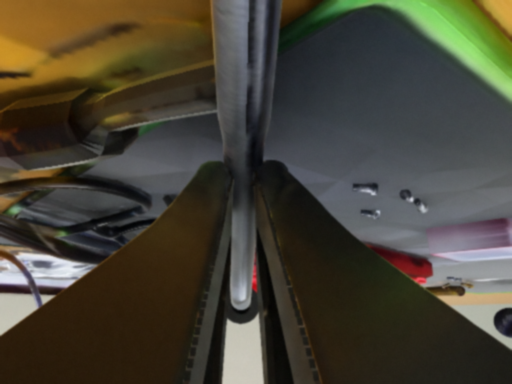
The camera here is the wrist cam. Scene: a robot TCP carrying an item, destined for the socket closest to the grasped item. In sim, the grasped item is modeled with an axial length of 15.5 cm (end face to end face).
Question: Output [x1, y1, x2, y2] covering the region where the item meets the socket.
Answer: [190, 260, 290, 360]
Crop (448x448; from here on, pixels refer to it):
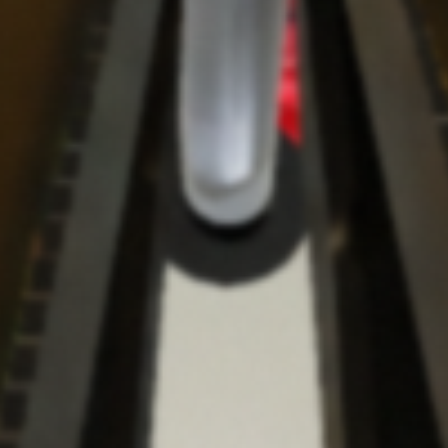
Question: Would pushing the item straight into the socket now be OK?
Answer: Not yet. Swing the item's back end 12.7° toward the bottom of the picture, pivoting on its leading end. Then guide it straight in.
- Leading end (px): [228, 180]
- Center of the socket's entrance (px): [228, 196]
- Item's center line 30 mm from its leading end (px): [229, 56]
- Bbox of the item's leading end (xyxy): [183, 136, 272, 224]
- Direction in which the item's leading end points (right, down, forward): [-0.03, 0.48, 0.87]
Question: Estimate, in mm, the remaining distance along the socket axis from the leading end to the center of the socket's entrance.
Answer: Hard to tell from nearly end-on: probably 4 to 24 mm. A side view would settle it.
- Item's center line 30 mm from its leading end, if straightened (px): [235, 156]
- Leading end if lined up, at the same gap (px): [233, 185]
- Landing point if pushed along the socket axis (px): [224, 192]
